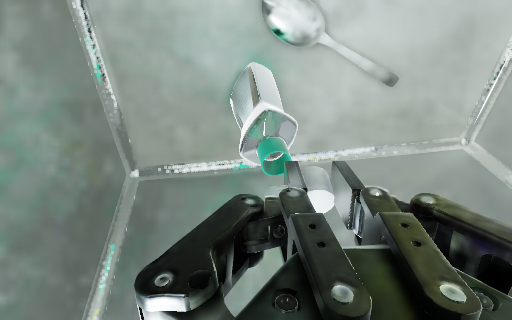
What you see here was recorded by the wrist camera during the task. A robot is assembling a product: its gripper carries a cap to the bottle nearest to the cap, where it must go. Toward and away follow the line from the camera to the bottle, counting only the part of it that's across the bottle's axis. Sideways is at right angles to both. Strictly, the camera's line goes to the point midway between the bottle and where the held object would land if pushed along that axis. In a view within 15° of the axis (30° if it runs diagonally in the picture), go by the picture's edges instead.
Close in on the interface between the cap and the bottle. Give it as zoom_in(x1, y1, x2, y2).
zoom_in(240, 120, 360, 240)
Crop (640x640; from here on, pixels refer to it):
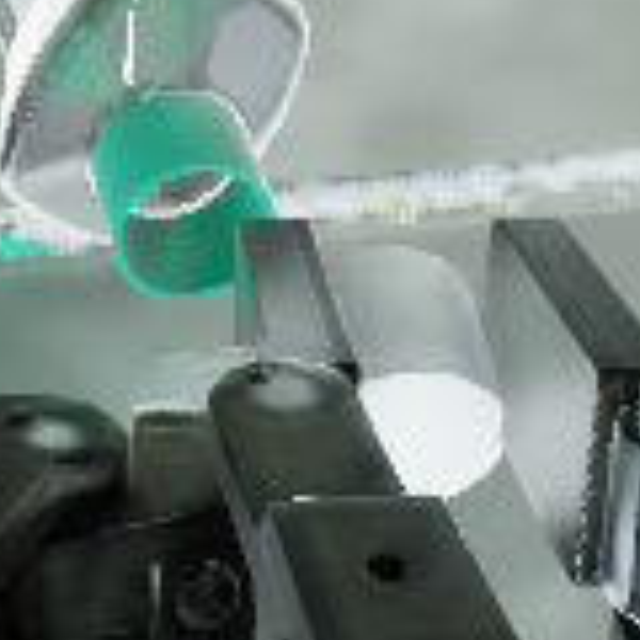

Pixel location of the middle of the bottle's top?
[194, 234]

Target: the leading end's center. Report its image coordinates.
[367, 320]

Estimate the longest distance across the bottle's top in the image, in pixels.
169

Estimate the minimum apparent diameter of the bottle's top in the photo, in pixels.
129

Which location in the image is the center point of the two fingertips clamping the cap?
[387, 316]

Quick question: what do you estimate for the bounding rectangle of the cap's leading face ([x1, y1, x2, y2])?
[264, 245, 472, 389]

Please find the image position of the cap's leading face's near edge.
[342, 251]

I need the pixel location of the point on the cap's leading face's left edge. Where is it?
[267, 348]

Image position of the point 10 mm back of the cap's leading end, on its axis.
[385, 388]

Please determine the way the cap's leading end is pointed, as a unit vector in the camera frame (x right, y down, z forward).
[-0.06, -0.68, 0.73]

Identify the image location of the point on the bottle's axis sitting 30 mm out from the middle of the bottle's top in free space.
[254, 408]

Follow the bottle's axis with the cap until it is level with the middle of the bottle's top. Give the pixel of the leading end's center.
[324, 225]

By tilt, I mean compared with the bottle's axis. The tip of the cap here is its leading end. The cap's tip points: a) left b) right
b

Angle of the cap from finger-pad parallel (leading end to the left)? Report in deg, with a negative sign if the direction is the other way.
2

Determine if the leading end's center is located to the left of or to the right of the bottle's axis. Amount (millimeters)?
14.8 mm right

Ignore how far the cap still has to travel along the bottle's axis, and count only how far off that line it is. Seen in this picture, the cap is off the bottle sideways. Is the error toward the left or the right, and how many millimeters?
Toward the right, 14.8 mm

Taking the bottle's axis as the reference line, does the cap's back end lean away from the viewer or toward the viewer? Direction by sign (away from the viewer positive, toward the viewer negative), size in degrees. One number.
3

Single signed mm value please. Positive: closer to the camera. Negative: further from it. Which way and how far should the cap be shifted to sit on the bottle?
6.2

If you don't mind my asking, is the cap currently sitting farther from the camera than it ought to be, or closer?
farther
